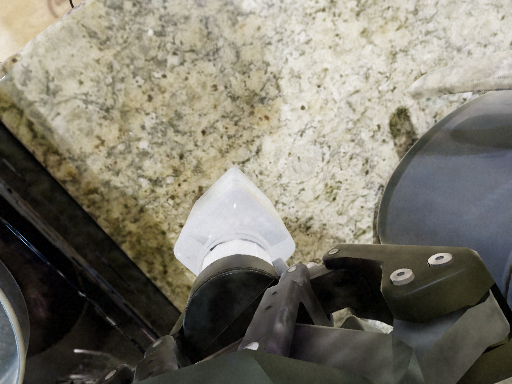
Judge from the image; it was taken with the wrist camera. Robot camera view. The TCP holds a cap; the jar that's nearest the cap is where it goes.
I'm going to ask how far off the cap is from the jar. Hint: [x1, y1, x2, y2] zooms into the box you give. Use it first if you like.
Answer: [180, 190, 350, 360]
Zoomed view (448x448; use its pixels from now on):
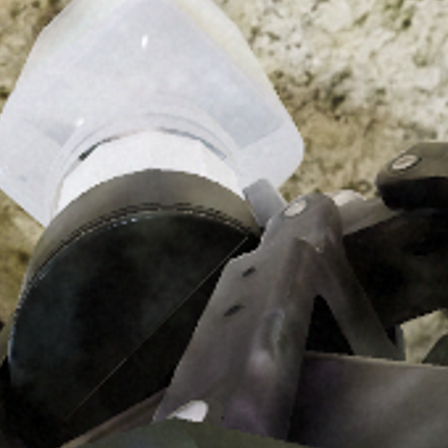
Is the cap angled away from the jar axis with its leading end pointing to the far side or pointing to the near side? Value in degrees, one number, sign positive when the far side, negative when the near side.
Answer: 6
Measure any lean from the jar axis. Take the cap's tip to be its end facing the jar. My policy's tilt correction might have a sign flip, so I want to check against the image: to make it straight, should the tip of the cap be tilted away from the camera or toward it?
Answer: The tip should be tilted toward the camera.
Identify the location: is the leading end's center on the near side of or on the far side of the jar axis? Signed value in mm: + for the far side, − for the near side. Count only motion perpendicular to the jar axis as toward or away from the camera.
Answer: 0
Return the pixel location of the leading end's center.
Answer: [155, 291]
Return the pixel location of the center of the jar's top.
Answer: [152, 257]
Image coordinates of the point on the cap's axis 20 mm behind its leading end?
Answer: [161, 354]
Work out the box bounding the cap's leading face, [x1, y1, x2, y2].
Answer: [23, 167, 281, 409]
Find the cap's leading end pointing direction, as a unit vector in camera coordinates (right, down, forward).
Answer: [-0.12, -0.13, 0.98]
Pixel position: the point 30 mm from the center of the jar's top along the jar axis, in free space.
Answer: [158, 357]
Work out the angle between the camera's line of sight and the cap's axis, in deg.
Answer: 31°
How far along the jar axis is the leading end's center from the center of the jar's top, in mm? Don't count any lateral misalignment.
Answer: 12 mm
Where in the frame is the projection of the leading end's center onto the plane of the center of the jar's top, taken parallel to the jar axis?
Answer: [153, 255]
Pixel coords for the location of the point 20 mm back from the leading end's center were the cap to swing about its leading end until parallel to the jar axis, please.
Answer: [159, 364]
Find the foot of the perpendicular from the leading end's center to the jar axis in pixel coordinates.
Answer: [154, 293]
